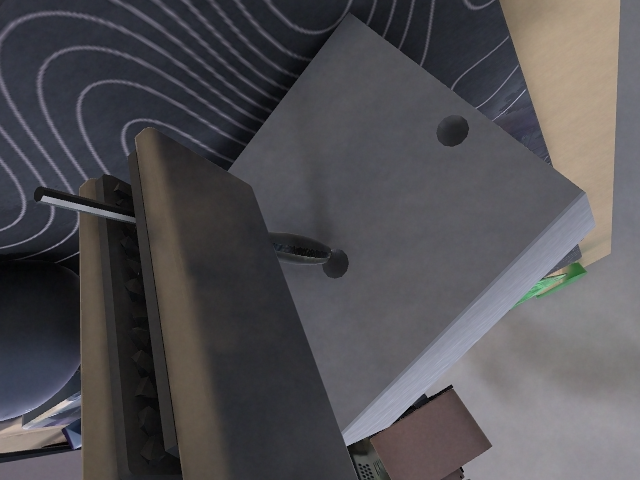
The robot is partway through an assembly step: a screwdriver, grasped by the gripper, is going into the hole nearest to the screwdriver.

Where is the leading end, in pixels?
(323, 253)

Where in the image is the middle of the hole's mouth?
(335, 263)

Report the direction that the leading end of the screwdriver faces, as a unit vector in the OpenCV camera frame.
[0.49, 0.11, 0.86]

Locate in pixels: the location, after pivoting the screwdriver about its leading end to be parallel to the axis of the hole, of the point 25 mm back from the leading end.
(267, 242)

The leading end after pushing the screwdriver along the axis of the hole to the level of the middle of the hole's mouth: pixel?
(326, 254)

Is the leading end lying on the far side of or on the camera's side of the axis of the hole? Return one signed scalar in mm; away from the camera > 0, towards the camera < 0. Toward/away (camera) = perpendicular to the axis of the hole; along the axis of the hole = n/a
3.0

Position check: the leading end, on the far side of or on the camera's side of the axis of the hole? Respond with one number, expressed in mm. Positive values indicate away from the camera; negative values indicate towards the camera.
3.0

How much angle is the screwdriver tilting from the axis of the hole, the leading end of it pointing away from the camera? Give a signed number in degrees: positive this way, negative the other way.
0

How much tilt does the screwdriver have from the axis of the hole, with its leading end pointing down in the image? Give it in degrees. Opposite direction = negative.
-1

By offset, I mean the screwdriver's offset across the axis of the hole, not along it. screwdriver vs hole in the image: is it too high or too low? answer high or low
high
